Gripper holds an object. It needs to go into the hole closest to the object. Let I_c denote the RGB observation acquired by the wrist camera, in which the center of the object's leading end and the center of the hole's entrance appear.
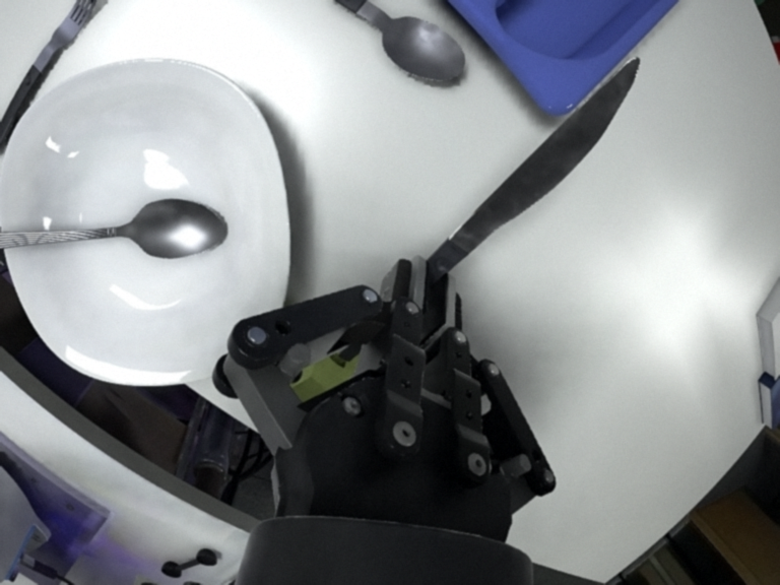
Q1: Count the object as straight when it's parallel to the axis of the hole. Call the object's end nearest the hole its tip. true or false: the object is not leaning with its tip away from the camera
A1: false
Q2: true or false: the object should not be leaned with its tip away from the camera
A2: true
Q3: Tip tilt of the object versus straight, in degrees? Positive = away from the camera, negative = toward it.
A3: +11°
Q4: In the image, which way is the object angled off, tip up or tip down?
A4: Tip down
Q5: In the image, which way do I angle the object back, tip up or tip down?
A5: Tip up
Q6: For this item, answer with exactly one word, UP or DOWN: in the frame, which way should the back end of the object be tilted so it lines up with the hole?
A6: DOWN
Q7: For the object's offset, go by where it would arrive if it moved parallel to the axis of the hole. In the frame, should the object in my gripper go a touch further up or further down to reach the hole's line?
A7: up
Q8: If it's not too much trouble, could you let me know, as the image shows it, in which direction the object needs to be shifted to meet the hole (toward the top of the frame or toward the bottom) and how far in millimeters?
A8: Toward the top of the frame, 1.4 mm
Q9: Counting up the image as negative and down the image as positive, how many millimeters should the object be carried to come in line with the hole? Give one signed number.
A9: -1.4 mm
